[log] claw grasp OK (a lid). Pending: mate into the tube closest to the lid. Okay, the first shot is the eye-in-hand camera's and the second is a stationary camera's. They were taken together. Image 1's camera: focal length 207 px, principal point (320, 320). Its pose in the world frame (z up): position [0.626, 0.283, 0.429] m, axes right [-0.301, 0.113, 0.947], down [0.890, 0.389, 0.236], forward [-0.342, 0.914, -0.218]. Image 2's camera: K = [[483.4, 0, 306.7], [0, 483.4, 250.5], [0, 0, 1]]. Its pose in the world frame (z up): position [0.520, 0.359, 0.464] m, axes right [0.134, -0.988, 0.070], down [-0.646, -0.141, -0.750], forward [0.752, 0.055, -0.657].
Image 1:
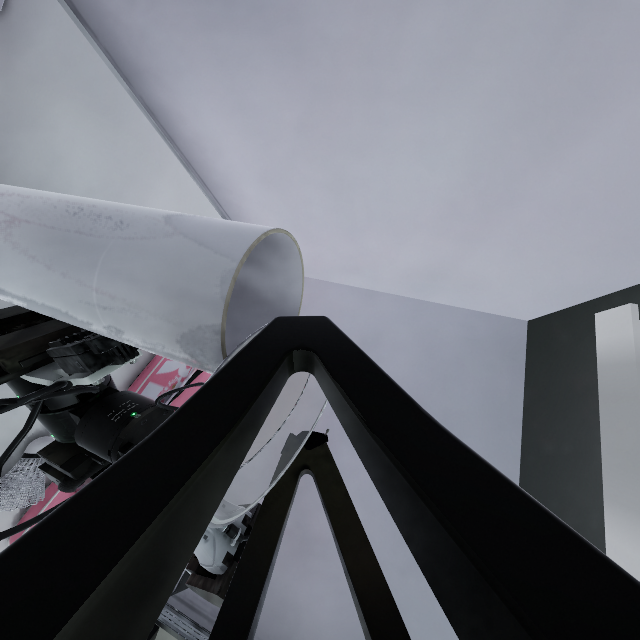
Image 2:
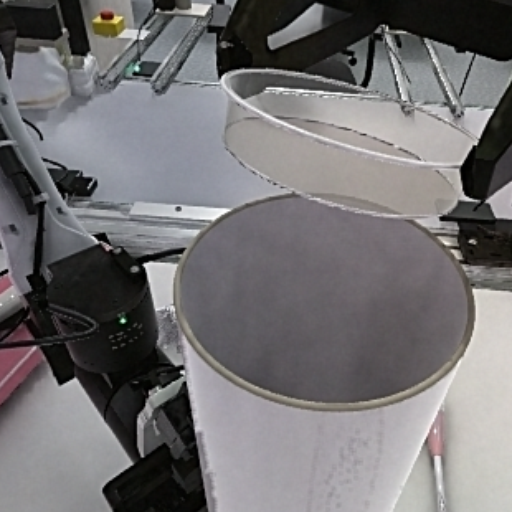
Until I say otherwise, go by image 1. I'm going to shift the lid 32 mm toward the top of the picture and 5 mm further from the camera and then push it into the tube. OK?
No. Tilt the lid's tail end 11° toward the top of the picture and 10° further from the camera, pivoting on its leading end. Then make that move, and push it straight in.

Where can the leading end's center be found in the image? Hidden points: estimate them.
(268, 393)

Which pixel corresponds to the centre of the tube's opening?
(275, 310)

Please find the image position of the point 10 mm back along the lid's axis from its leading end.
(289, 408)

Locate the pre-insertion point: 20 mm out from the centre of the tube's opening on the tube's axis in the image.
(319, 321)

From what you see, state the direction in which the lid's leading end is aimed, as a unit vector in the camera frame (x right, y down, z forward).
[-0.83, -0.36, 0.42]

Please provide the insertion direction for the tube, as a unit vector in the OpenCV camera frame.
[-0.95, -0.24, 0.22]

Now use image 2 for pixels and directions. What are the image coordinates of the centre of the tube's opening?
(325, 276)

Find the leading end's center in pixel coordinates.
(341, 160)

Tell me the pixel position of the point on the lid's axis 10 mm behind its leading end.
(353, 122)

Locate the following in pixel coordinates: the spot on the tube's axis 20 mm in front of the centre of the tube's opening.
(335, 202)

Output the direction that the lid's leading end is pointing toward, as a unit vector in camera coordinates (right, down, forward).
[-0.24, 0.84, 0.48]

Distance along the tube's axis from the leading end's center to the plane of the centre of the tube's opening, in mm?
10 mm

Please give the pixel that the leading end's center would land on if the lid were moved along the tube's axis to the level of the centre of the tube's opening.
(337, 193)

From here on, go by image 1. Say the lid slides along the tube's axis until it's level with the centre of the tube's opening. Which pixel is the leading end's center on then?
(244, 385)

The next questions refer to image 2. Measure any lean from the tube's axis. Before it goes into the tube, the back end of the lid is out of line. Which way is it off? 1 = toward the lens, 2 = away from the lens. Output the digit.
2

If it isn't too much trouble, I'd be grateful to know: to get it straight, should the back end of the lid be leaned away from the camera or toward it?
Toward
